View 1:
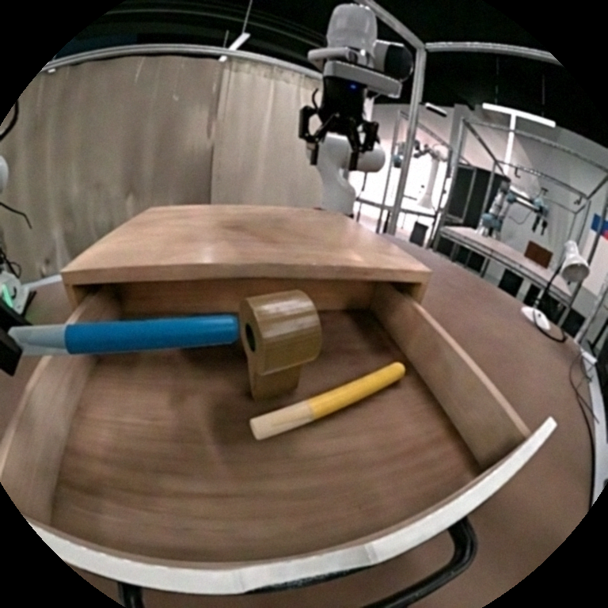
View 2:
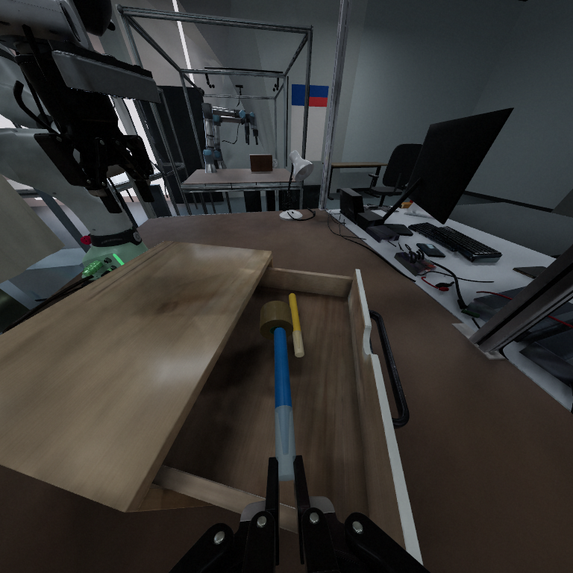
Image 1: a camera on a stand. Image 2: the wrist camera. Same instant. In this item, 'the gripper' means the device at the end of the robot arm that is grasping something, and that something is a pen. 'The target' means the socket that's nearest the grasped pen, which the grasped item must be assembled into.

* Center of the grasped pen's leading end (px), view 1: (236, 328)
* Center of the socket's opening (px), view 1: (250, 337)
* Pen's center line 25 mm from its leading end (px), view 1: (190, 331)
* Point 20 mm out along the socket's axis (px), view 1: (217, 344)
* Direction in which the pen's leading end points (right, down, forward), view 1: [0.84, -0.04, 0.54]
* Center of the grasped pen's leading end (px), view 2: (279, 330)
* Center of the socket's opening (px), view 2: (276, 330)
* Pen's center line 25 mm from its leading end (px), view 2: (280, 346)
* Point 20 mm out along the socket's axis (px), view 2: (277, 343)
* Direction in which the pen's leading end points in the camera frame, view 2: [-0.07, -0.52, 0.85]
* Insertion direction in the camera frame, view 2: [-0.08, -0.63, 0.77]
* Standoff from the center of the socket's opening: 9.2 mm
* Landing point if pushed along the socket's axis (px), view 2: (279, 324)
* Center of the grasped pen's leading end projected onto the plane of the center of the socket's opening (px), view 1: (252, 324)
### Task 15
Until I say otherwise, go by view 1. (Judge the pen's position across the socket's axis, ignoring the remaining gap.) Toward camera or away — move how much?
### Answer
10.8 mm away from the camera.
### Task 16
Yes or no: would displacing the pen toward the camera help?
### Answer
No
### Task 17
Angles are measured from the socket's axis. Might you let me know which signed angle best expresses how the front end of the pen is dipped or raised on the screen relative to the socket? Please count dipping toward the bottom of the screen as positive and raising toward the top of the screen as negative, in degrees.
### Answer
+6.4°
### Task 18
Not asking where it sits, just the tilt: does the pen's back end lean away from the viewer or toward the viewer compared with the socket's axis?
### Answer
Toward
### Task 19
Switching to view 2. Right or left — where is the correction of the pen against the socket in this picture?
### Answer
Left
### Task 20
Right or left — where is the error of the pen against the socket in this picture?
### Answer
Right
